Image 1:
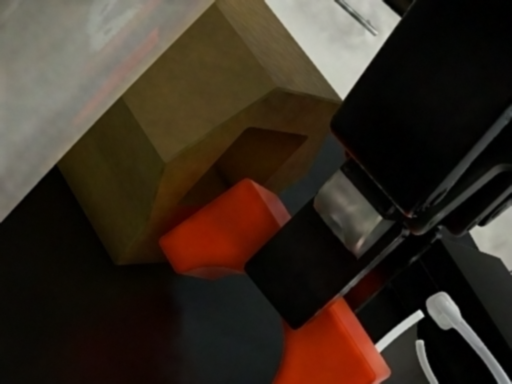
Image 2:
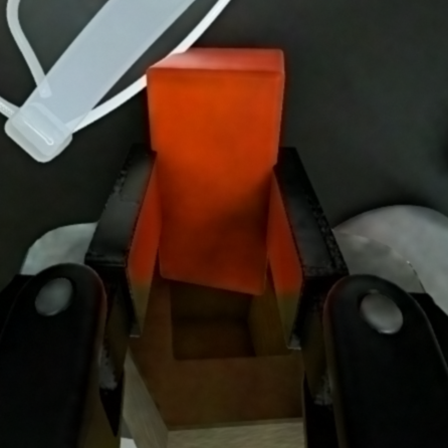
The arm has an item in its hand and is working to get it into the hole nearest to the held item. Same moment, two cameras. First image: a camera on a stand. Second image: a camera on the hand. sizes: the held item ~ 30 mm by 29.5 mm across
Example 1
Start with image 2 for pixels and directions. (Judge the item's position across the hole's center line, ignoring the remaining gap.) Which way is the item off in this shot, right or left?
It's off to the left.

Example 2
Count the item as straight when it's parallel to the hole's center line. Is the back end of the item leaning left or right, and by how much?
Left, 6°

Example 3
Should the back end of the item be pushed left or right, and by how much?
Right, 6°

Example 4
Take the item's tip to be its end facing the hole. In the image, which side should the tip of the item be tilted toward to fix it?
Left

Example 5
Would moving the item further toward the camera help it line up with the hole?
Yes

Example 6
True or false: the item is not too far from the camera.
False

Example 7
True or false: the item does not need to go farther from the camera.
True

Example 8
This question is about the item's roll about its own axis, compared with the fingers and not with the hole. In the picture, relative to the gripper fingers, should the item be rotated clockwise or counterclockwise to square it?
It should be rotated counterclockwise.

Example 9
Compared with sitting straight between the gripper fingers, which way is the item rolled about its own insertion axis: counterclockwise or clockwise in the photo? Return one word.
clockwise

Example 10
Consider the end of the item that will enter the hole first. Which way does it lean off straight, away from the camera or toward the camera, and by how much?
Toward the camera, 3°

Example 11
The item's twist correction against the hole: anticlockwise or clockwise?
The twist correction is anticlockwise.

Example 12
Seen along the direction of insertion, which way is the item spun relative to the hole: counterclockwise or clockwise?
It's spun clockwise.
